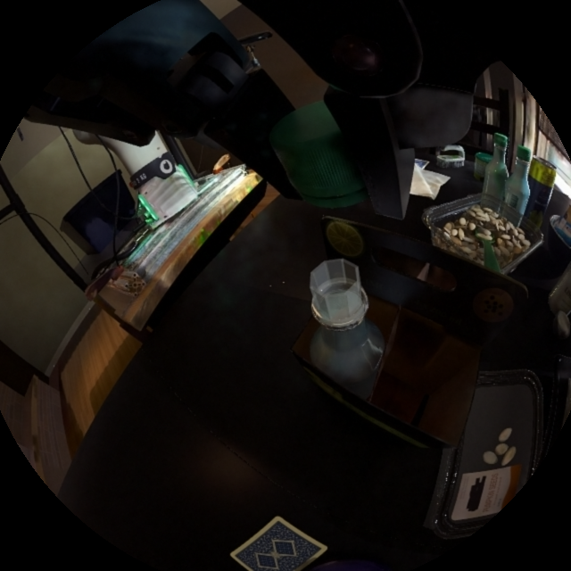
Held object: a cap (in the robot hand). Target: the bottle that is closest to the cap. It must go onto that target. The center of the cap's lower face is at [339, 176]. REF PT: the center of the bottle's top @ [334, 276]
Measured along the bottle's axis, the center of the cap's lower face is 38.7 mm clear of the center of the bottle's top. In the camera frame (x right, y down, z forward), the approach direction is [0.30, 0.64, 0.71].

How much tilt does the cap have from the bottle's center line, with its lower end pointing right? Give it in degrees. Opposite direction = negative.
6
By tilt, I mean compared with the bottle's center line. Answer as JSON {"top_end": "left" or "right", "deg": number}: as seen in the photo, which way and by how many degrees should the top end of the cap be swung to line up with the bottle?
{"top_end": "right", "deg": 6}
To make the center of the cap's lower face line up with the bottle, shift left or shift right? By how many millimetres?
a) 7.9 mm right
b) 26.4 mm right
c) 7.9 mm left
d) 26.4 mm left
c
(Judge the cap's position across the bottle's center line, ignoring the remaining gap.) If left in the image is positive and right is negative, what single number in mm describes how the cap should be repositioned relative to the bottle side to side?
+7.9 mm
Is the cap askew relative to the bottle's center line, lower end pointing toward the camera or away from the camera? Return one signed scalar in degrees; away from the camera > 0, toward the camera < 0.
16
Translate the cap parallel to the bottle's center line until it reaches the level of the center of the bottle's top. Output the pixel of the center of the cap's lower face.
[354, 271]
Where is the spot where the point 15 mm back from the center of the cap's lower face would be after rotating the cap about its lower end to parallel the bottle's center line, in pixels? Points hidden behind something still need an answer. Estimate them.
[327, 124]
